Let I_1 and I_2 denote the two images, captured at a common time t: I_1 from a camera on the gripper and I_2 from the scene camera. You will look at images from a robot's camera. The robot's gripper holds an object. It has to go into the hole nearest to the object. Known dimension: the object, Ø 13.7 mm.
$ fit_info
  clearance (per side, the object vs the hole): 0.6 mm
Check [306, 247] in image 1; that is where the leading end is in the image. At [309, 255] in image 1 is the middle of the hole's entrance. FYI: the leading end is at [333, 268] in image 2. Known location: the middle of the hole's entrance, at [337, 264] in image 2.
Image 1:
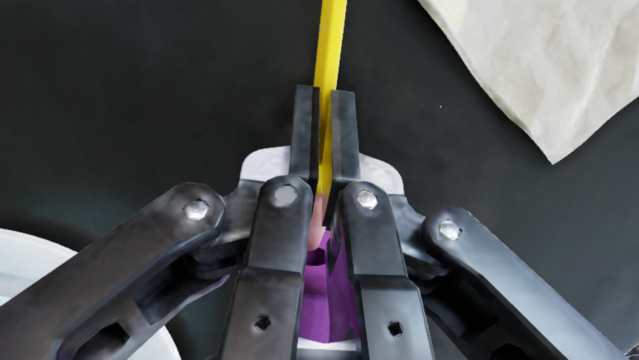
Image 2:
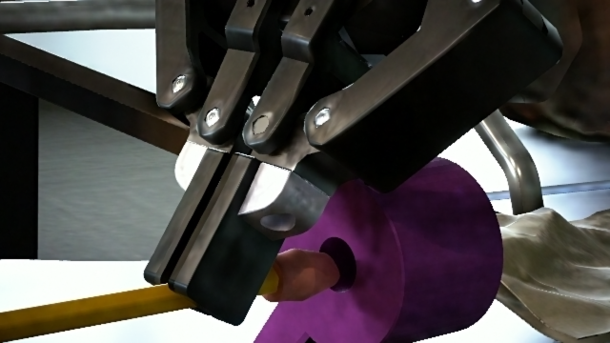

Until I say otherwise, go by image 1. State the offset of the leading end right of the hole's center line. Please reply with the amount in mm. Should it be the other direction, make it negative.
-1.6

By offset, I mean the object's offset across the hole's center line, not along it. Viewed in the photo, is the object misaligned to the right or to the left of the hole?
Left

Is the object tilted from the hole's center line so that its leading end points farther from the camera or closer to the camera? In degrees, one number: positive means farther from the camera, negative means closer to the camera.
1.3

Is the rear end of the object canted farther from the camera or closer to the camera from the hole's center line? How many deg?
closer, 1.3°
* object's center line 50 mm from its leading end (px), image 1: [322, 106]
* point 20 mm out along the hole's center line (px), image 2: [279, 276]
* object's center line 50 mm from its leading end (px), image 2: [183, 295]
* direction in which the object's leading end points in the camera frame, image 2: [0.74, -0.10, 0.66]
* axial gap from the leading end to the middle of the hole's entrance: 2.7 mm
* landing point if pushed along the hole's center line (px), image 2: [341, 266]
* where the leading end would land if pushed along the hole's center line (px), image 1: [305, 254]

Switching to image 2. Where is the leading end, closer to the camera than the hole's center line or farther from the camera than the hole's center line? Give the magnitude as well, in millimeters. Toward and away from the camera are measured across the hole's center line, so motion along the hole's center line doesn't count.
closer, 1.4 mm

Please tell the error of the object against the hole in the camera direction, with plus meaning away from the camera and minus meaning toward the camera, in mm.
-1.4 mm
